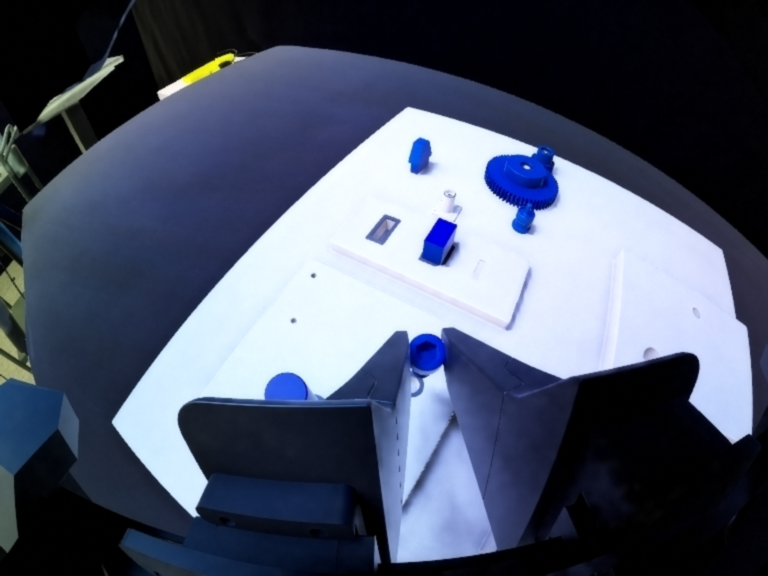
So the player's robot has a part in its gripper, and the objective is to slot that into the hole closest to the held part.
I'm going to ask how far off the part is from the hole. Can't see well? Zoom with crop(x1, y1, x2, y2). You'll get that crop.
crop(360, 310, 470, 420)
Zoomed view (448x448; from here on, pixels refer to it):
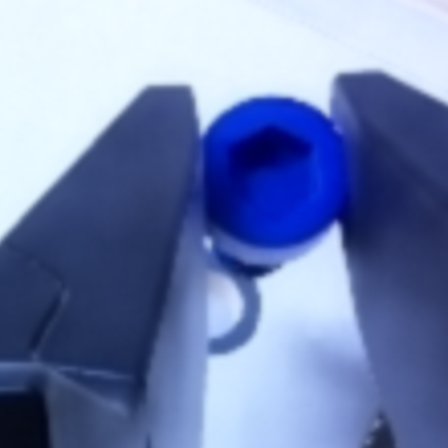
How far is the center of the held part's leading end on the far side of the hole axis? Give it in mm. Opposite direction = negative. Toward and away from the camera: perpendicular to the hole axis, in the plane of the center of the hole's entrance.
0
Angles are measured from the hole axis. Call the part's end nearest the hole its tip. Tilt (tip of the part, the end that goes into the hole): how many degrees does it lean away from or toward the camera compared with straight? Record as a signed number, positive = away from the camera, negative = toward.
8.8°
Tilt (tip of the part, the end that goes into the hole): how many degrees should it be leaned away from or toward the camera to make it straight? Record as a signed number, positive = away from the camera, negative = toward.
-8.8°
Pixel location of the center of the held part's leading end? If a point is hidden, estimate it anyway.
(251,238)
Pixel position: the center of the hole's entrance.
(204,302)
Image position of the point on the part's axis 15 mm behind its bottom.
(262,206)
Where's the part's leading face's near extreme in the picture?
(241,278)
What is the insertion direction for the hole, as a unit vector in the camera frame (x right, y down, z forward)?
[0.01, 0.55, 0.83]
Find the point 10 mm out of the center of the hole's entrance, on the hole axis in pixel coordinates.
(211,276)
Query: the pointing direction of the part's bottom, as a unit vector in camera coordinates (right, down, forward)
[0.05, 0.42, 0.90]
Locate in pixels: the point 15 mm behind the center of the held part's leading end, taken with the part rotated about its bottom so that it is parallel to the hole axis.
(268,182)
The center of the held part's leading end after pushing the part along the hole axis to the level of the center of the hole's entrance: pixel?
(230,310)
